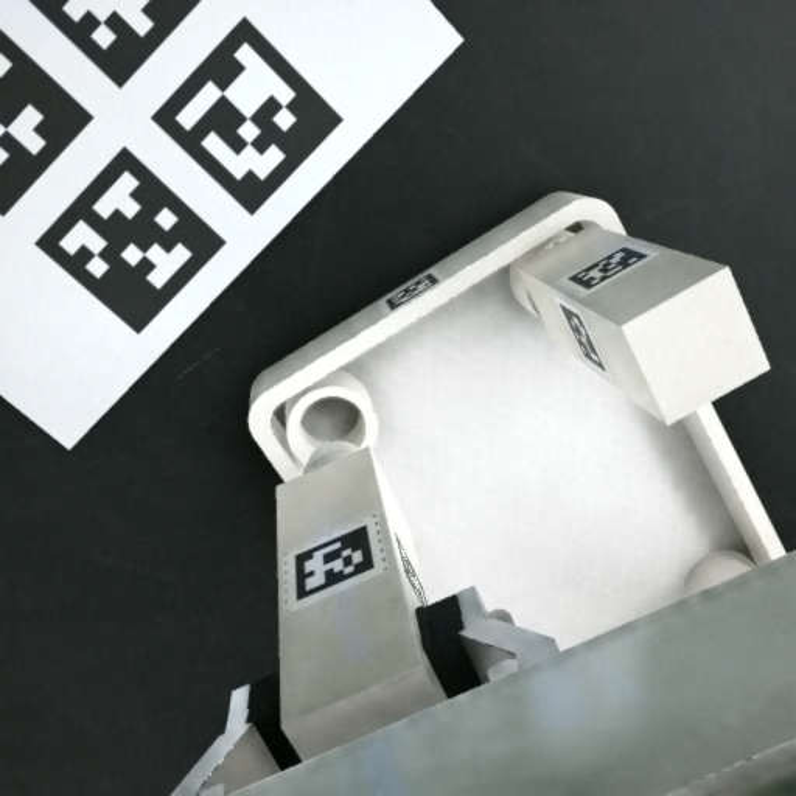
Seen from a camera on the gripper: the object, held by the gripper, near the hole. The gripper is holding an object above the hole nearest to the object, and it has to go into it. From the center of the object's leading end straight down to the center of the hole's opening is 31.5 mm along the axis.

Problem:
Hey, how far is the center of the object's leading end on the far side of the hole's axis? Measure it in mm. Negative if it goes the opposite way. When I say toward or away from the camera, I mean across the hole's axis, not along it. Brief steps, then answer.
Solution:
Leading end at (337, 467), hole at (332, 429)
Gap along the axis ≈ 31.5 mm
Pushed straight in, it lands at (331, 436)
Its miss has a component of 6.8 px away from the camera
Scale that way ≈ 2.65 px/mm
Offset = 6.8 / 2.65 = 2.6 mm
Answer: 2.6
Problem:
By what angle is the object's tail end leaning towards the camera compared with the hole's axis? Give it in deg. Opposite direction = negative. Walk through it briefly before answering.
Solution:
Leading end at (337, 467)
50 mm back along its center line: (350, 549)
If it were straight, that would be at (349, 532)
The difference has a component of 16.5 px away from the camera
At about 3.33 px/mm, that's 16.5 / 3.33 = 5.0 mm
Its tail end leans asin(5.0 / 50) = 6° that way, so its leading end points towards the camera
Answer: -6
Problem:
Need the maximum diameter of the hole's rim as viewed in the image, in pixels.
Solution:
68 px
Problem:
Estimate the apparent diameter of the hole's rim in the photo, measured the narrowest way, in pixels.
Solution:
64 px
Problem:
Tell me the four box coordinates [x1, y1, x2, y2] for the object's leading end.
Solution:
[306, 439, 368, 495]
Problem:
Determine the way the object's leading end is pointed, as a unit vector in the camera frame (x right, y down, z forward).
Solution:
[-0.13, -0.38, 0.92]
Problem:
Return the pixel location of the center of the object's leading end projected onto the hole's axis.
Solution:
(338, 459)
